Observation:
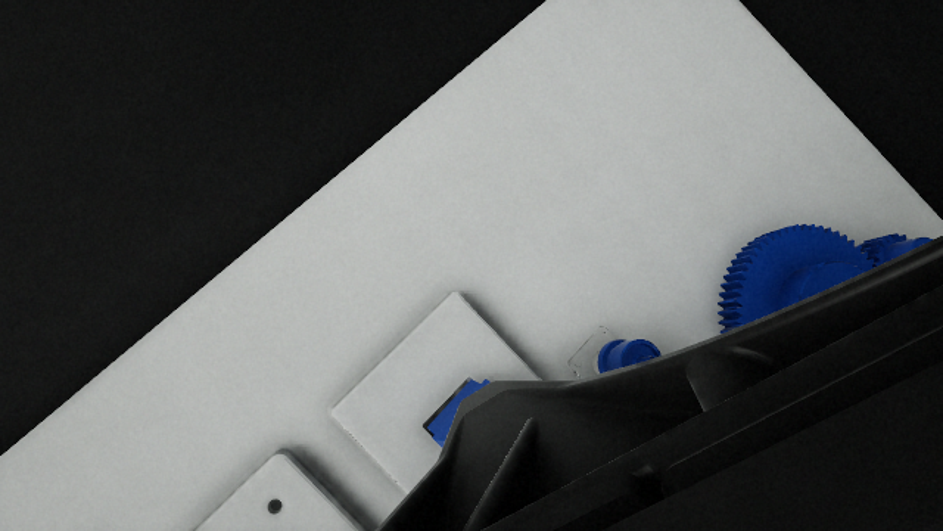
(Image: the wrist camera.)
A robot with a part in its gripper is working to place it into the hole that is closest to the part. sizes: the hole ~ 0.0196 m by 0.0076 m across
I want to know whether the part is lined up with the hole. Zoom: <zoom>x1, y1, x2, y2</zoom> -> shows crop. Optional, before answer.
<zoom>390, 340, 540, 490</zoom>
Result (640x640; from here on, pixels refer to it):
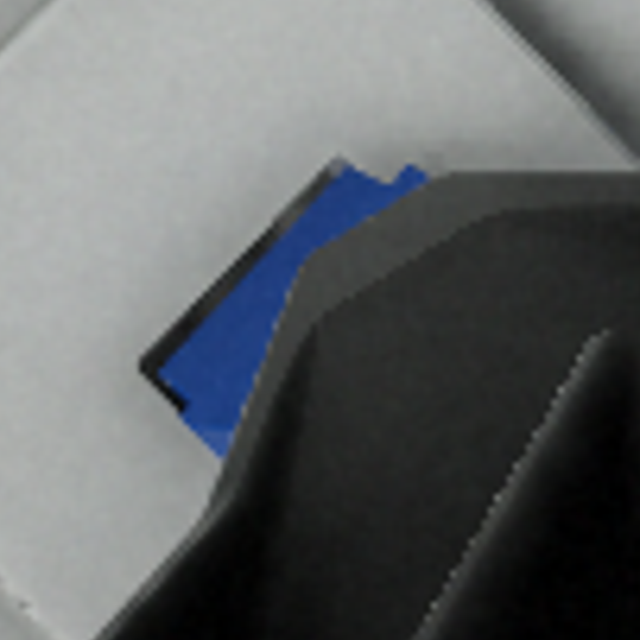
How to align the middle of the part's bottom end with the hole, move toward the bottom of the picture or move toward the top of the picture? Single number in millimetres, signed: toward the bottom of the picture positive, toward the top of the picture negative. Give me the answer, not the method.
0.2
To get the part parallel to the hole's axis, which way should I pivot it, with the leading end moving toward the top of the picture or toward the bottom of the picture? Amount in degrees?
Unclear from this view: somewhere between 3 deg up and 26 deg down. A closer look or another angle would help.
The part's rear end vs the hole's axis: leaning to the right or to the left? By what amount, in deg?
Hard to tell from this view: somewhere between 10 deg left and 19 deg right. I'd look again from closer, or from another side.
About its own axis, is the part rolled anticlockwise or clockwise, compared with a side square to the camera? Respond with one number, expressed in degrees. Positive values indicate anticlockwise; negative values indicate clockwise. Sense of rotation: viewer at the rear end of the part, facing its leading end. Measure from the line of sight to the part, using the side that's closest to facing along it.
-11
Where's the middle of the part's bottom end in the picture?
[286, 299]
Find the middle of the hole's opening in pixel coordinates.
[278, 298]
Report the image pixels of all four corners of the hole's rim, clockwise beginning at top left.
[340, 152], [418, 232], [214, 449], [134, 366]
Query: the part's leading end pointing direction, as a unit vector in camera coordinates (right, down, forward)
[-0.39, -0.03, 0.92]
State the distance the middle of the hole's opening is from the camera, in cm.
17.6 cm
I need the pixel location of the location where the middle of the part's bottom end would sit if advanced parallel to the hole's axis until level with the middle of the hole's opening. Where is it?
[274, 295]
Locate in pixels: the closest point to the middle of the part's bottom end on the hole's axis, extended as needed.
[290, 302]
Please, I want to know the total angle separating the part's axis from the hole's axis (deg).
16
